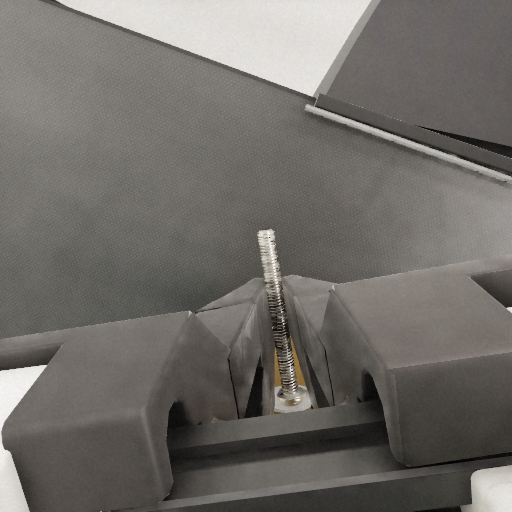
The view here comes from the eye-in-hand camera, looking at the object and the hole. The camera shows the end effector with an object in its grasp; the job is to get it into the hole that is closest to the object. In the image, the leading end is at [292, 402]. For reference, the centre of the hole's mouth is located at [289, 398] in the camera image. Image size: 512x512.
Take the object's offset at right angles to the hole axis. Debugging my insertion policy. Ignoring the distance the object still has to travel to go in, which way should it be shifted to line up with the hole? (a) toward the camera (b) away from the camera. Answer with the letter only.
b

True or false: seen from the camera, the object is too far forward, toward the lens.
True

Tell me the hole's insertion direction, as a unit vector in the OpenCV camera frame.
[0.08, 0.97, 0.24]

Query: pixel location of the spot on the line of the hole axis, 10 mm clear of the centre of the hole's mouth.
[286, 361]

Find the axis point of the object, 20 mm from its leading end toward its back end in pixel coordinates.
[280, 323]

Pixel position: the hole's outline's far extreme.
[288, 386]

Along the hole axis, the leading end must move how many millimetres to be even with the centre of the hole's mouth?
1.8 mm

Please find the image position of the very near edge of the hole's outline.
[290, 410]

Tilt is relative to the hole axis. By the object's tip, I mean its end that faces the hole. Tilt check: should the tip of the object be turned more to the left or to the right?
left

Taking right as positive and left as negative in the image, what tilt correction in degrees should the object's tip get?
-4.3°

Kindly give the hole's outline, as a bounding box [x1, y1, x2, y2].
[266, 386, 312, 410]

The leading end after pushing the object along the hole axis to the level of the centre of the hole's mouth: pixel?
[292, 409]

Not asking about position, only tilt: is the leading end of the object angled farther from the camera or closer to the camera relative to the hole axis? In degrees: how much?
4.8° closer

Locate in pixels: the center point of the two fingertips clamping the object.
[278, 311]

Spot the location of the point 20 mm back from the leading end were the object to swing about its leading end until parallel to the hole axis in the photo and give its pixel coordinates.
[286, 325]

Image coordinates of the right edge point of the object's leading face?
[306, 401]

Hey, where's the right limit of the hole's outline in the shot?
[312, 396]

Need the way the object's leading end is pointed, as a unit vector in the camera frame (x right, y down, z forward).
[0.16, 0.98, 0.15]
